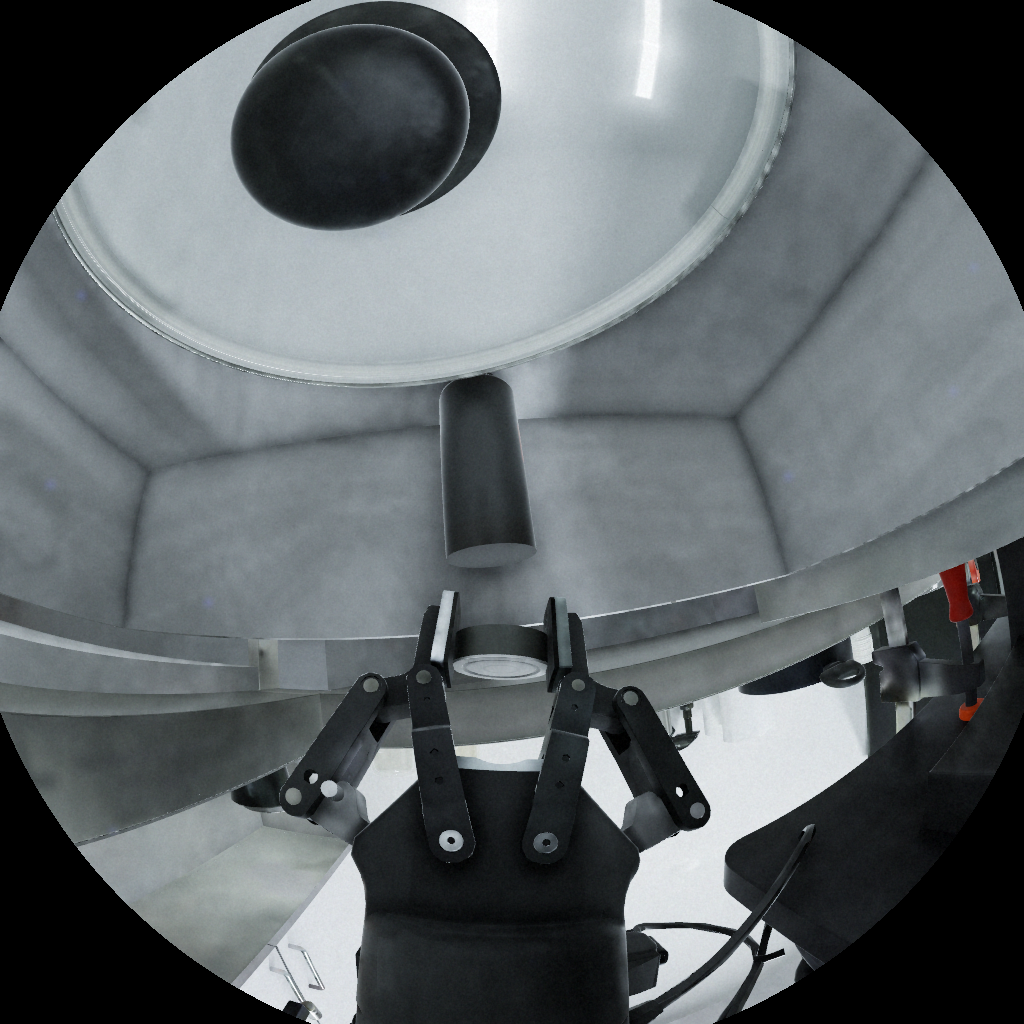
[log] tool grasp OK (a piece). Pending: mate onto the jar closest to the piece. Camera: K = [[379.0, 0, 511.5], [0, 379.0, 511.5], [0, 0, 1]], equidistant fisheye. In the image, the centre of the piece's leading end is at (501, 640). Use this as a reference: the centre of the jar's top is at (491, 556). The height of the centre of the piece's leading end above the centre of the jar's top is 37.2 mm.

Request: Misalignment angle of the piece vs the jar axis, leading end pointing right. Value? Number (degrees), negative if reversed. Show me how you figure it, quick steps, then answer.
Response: Leading end at (501, 640)
10 mm back along its center line: (501, 663)
If it were straight, that would be at (504, 663)
The difference has a component of 3.3 px left
At about 2.4 px/mm, that's 3.3 / 2.4 = 1.4 mm
Its back end leans asin(1.4 / 10) = 8° that way, so its leading end points right
Answer: 8
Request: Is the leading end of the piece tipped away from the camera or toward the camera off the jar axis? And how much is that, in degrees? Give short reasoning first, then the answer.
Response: If it were straight, the piece would be seen about 88° from end-on
It's seen about 72° from end-on
Its back end leans 88 - 72 = 16° toward the camera, so its leading end points away from the camera
Answer: away, 16°
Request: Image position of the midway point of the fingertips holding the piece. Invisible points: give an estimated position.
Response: (503, 602)
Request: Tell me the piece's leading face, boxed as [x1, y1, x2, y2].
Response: [454, 624, 549, 653]
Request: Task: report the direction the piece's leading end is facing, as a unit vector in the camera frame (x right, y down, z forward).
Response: [0.02, -0.80, 0.61]
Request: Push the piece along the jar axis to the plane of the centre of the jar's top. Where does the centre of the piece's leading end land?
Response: (492, 556)
